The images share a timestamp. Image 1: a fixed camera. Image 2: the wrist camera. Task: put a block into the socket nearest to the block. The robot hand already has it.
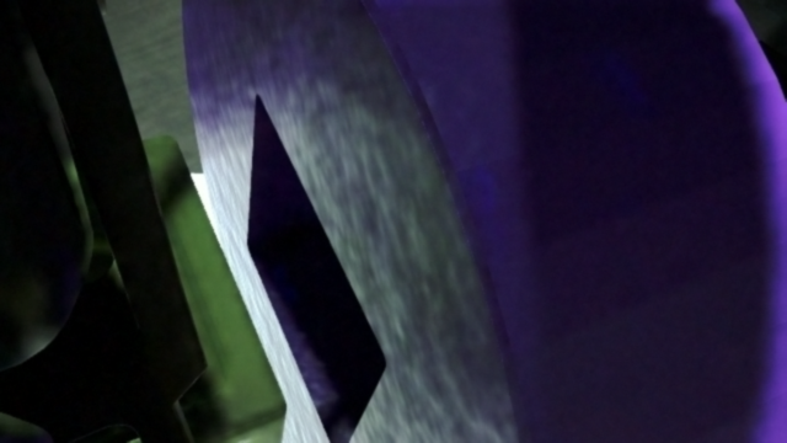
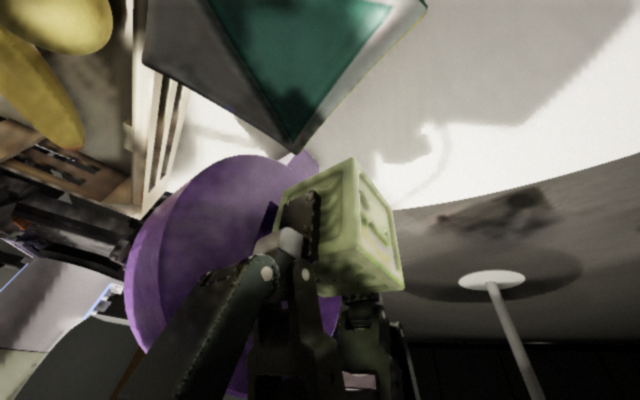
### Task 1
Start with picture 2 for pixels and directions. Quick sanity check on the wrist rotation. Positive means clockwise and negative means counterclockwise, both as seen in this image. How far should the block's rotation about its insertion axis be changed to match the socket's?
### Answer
2°
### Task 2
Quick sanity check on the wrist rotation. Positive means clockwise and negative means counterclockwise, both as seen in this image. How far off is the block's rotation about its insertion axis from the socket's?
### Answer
-2°
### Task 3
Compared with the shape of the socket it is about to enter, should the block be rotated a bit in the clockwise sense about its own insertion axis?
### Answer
Yes
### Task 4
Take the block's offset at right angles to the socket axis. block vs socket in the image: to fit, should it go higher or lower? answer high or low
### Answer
low
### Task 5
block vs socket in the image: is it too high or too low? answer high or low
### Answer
high
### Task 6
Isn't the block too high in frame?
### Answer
Yes
